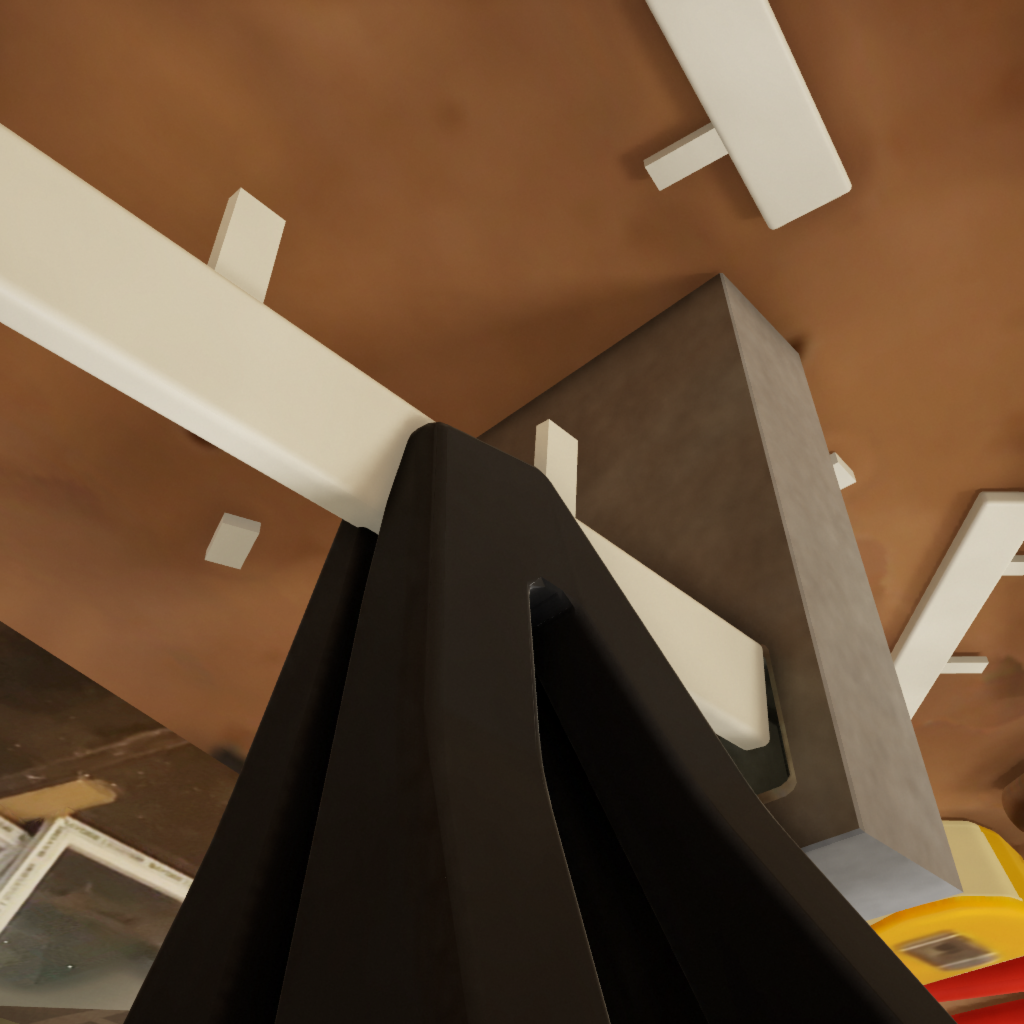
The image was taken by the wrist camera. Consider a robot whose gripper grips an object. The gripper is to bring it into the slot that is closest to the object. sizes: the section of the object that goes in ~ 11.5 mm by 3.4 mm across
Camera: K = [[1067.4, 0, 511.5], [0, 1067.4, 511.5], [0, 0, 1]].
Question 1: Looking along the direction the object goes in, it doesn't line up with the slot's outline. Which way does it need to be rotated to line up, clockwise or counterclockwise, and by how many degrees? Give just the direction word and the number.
counterclockwise 8

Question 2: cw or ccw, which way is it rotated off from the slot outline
cw

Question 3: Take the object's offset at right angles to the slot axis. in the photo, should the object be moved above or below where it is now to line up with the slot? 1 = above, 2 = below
2

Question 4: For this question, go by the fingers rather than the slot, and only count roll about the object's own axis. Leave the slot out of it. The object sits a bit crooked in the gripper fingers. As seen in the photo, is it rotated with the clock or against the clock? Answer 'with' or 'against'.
with

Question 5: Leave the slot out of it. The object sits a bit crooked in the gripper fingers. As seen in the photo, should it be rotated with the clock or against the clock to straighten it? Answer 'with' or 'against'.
against
